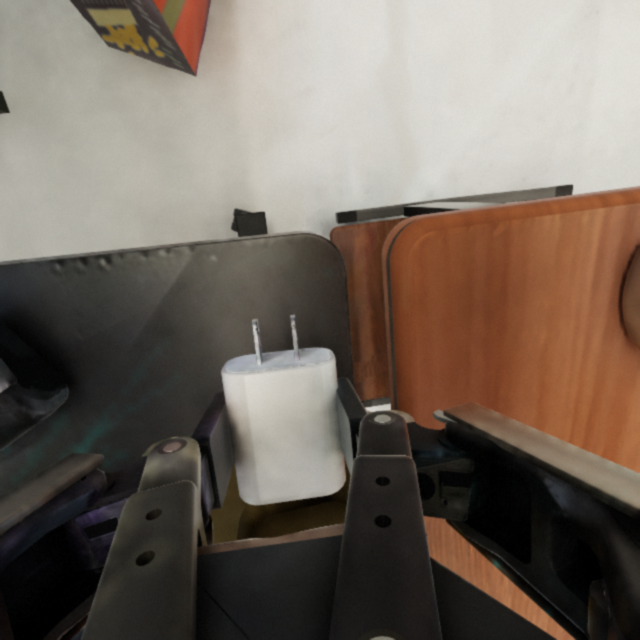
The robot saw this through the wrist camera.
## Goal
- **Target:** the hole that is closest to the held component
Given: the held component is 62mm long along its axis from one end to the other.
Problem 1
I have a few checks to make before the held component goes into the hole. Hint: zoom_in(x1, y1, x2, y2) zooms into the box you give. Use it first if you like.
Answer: zoom_in(130, 220, 480, 570)
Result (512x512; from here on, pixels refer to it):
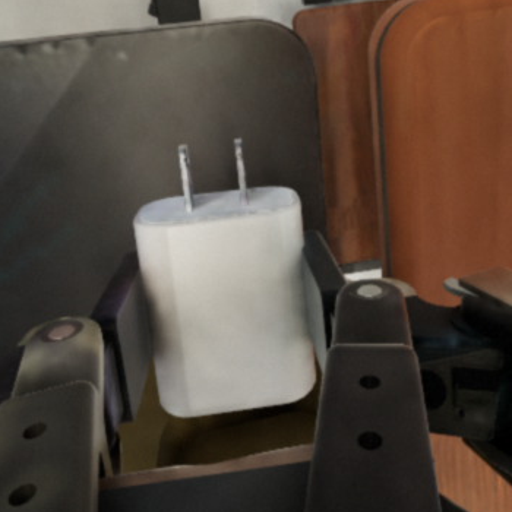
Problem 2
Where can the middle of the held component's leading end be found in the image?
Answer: (238, 380)
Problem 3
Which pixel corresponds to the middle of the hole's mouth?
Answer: (241, 433)
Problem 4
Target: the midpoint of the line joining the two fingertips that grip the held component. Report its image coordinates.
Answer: (229, 277)
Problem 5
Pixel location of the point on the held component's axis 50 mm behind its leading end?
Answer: (216, 191)
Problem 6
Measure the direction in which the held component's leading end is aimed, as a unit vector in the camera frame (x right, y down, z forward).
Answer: [0.09, 0.98, 0.18]
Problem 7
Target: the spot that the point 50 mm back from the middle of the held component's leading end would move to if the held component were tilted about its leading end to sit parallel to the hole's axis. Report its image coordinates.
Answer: (189, 207)
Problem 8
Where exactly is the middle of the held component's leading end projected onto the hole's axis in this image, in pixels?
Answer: (231, 399)
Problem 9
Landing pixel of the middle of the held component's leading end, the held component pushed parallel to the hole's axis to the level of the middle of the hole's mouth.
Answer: (248, 414)
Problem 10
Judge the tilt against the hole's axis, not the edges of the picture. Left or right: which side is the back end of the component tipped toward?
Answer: Right
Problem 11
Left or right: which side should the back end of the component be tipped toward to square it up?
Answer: Left
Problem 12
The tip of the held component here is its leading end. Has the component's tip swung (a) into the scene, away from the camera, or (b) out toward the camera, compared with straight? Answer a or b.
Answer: b
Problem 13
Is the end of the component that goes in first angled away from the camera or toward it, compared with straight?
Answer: toward
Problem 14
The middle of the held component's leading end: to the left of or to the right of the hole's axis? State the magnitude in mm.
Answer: right, 2.9 mm
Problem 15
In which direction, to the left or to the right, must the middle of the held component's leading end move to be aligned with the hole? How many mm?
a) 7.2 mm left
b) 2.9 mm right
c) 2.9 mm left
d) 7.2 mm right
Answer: c
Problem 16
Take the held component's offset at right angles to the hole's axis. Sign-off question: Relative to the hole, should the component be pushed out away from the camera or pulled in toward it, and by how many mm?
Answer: In toward the camera, 5.2 mm
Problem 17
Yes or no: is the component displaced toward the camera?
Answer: No
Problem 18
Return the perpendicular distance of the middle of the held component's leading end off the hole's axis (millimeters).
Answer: 6.0 mm
